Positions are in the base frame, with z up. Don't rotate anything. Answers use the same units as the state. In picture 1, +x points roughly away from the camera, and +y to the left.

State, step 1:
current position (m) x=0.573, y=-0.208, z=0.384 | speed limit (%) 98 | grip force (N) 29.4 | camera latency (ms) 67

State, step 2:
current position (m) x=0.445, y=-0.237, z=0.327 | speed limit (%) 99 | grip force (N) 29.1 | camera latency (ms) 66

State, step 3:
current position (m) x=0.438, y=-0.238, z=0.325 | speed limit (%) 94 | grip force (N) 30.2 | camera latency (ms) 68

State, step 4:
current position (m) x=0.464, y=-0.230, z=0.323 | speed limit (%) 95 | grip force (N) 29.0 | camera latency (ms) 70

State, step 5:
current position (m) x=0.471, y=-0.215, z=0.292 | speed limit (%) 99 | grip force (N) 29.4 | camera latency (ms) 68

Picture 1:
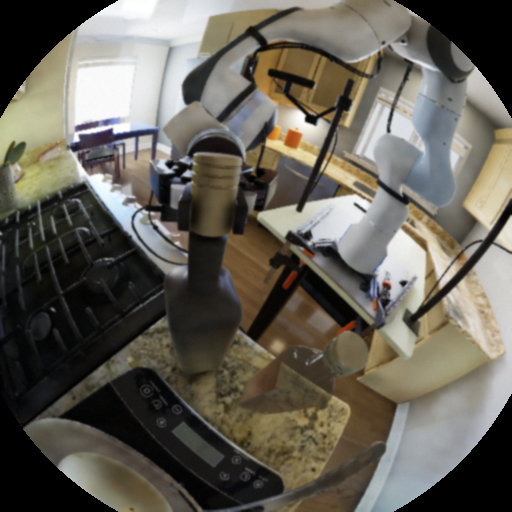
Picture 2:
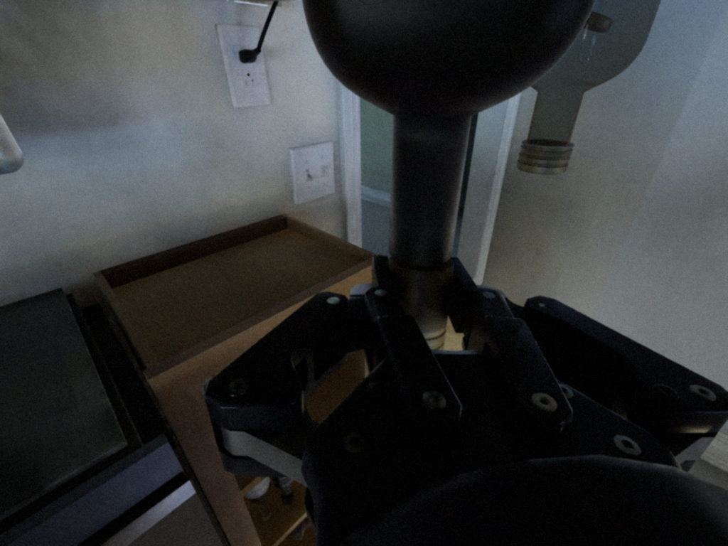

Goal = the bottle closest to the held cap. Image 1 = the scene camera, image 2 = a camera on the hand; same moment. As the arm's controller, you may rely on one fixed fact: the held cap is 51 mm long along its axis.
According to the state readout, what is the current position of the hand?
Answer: x=0.471, y=-0.215, z=0.292
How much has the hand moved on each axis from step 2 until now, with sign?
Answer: x=0.026, y=0.022, z=-0.035
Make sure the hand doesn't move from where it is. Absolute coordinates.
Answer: x=0.471, y=-0.215, z=0.292
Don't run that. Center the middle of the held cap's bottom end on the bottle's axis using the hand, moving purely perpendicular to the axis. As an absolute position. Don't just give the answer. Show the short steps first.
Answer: Now at x=0.471, y=-0.215, z=0.292
Move by x=-0.001, y=0.001, z=0.000
x: 0.471 - 0.001 = 0.470
y: -0.215 + 0.001 = -0.214
z: 0.292 + 0.000 = 0.292
Answer: x=0.470, y=-0.214, z=0.292
